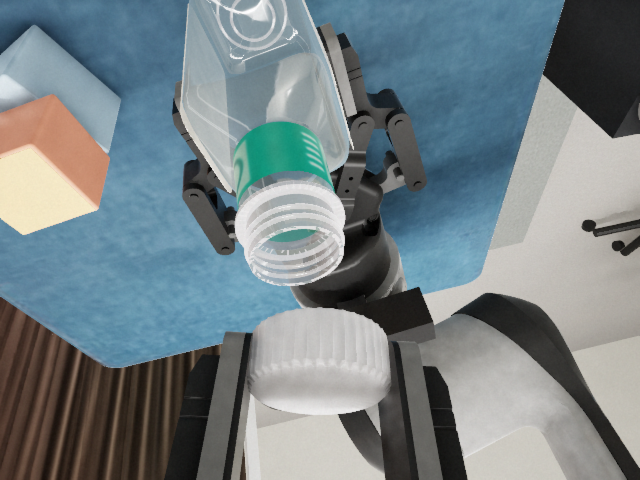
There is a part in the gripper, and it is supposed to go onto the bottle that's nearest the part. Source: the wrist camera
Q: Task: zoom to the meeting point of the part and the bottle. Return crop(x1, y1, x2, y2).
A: crop(210, 150, 480, 420)
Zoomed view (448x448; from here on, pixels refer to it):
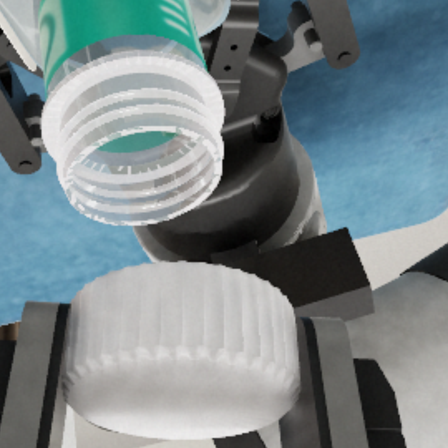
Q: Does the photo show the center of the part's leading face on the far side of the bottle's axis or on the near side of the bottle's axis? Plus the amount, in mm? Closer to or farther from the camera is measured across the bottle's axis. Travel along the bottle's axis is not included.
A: 0 mm
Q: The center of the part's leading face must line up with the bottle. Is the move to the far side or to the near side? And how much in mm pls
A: 0 mm
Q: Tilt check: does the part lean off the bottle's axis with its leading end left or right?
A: Right
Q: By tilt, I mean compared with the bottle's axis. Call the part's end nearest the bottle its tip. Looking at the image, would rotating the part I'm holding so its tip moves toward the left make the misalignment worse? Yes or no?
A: No
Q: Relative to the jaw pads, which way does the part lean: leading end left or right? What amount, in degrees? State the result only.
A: 0.3° right
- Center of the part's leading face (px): (180, 318)
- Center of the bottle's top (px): (144, 180)
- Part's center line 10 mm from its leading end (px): (179, 378)
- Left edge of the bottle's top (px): (65, 196)
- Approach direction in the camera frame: [-0.19, -0.75, 0.63]
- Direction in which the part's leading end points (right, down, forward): [0.01, -0.76, 0.65]
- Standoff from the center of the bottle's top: 29 mm
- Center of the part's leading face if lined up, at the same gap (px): (171, 319)
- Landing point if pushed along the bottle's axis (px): (152, 179)
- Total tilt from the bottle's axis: 11.6°
